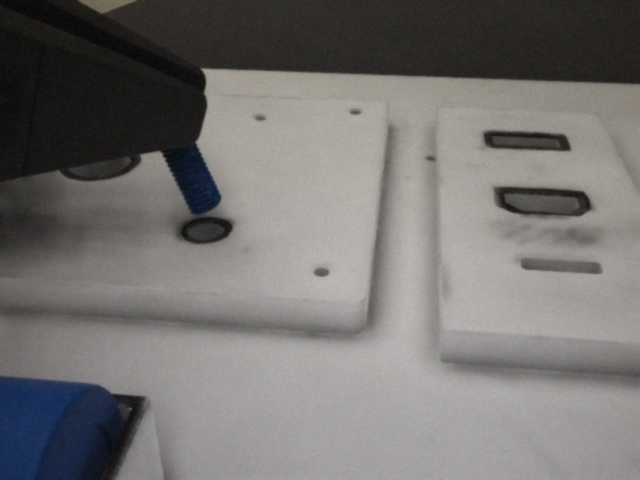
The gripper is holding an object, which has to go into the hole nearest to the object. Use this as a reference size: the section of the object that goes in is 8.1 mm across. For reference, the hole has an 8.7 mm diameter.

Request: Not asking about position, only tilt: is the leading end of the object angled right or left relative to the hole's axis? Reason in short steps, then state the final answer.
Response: Leading end at (206, 204)
10 mm back along its center line: (188, 169)
If it were straight, that would be at (202, 166)
The difference has a component of 14.0 px left
At about 4.4 px/mm, that's 14.0 / 4.4 = 3.2 mm
Its tail end leans asin(3.2 / 10) = 19° that way, so its leading end points right
Answer: Right
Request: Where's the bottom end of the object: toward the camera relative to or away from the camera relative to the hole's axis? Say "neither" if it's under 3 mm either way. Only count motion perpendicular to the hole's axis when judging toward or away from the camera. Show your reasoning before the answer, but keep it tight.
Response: Leading end at (206, 204), hole at (206, 229)
Gap along the axis ≈ 4.4 mm
Pushed straight in, it lands at (208, 220)
Its miss has a component of 8.7 px away from the camera
Scale that way ≈ 2.12 px/mm
Offset = 8.7 / 2.12 = 4.1 mm
Answer: Away
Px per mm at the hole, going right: 4.3
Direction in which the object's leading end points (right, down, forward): [0.33, 0.80, 0.50]
